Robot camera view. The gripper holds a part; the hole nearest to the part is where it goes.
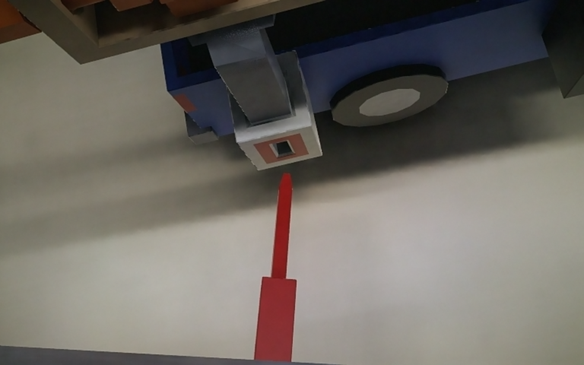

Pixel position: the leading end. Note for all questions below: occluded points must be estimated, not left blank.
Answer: (286,177)
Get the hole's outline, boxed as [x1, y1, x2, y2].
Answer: [270, 140, 293, 156]
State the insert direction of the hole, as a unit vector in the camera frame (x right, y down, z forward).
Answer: [-0.19, -0.95, 0.26]
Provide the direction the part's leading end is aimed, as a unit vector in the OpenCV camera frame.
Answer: [0.07, -0.88, 0.48]
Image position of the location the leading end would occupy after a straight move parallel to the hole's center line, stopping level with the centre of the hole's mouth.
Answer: (281,152)
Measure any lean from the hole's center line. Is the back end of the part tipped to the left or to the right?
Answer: left
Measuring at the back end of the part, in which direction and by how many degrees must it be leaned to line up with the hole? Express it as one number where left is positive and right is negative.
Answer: -14°
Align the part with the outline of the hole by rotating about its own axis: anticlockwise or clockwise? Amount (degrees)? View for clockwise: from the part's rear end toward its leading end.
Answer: anticlockwise, 14°
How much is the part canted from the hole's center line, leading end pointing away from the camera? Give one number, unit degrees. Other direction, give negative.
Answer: 14
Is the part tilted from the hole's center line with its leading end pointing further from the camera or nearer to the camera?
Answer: further
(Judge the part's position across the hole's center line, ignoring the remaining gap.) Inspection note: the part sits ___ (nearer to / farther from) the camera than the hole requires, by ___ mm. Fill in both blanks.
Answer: Farther from, 3.6 mm
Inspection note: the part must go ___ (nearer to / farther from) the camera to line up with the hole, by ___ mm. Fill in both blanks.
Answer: Nearer to, 3.6 mm
